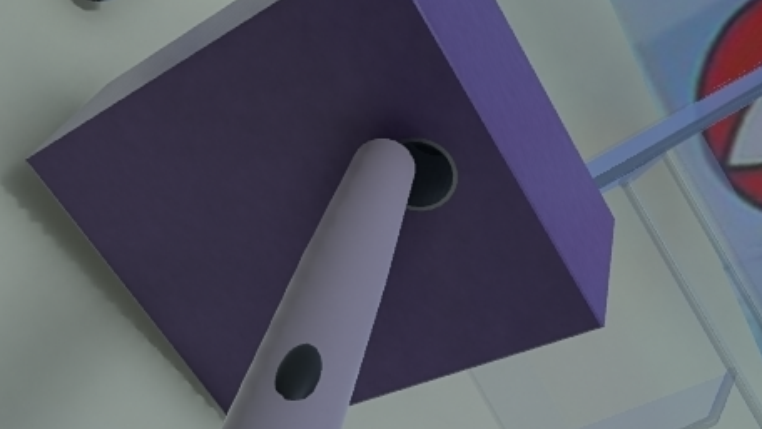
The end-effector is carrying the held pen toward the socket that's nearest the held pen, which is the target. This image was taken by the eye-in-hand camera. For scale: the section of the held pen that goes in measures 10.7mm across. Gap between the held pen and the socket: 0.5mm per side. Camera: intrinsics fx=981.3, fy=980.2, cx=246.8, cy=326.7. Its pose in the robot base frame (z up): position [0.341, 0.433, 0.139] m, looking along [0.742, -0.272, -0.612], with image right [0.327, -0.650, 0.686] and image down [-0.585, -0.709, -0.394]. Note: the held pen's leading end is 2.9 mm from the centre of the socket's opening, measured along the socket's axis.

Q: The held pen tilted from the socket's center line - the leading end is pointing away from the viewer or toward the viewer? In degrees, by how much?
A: 4 degrees away
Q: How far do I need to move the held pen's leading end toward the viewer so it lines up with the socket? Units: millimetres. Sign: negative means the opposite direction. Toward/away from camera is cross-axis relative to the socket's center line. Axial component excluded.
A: -1.5
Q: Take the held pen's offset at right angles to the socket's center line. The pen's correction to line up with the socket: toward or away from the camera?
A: Away
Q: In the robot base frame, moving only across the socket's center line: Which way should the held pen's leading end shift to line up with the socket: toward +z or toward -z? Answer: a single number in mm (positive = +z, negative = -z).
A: +1.4
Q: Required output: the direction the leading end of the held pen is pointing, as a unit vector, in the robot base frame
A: [1.00, 0.00, -0.07]
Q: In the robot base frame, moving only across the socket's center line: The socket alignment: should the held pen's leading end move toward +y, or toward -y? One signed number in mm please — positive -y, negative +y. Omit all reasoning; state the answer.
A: +5.4
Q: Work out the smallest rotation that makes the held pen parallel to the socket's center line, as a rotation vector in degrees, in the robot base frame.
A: [0, -4, 0]
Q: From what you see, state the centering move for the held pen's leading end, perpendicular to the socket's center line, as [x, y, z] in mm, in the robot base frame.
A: [0.0, -5.4, 1.4]
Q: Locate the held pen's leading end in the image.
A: x=385, y=162
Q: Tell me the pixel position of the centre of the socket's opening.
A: x=416, y=175
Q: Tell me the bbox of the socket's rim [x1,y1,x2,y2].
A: [380, 141, 453, 207]
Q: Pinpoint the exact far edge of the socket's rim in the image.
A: x=403, y=203
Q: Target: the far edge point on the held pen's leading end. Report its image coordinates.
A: x=374, y=186
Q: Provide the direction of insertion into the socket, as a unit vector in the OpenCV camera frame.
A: [0.33, -0.58, 0.74]
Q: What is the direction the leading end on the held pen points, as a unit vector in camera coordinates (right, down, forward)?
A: [0.27, -0.56, 0.79]
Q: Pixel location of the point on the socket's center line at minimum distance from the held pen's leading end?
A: x=412, y=183
